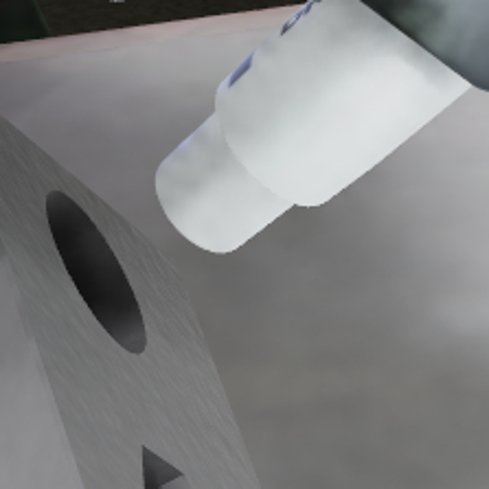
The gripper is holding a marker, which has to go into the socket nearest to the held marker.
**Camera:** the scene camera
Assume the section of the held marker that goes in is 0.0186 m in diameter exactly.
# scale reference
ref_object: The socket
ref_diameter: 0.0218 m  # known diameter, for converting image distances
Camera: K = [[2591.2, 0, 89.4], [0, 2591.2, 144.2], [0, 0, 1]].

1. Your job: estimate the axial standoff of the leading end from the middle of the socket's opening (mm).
14 mm
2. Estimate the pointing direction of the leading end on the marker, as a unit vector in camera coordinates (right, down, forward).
[-0.62, 0.56, 0.55]
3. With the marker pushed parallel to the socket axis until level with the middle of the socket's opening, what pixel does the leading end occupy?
[93, 265]
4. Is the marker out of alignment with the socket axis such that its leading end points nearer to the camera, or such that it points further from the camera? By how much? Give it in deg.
further, 20°
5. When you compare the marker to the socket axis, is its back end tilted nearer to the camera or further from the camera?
nearer
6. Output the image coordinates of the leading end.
[194, 208]
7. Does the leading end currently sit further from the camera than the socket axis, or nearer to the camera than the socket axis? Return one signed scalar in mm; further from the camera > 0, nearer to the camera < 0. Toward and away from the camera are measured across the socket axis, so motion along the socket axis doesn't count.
0
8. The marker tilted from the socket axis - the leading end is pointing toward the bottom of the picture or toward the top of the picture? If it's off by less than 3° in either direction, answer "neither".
down
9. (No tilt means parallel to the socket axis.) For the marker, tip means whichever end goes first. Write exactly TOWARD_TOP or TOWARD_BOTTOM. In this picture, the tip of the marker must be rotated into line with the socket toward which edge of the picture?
TOWARD_TOP
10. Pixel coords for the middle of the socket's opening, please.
[96, 271]
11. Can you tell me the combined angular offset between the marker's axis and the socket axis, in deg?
22°
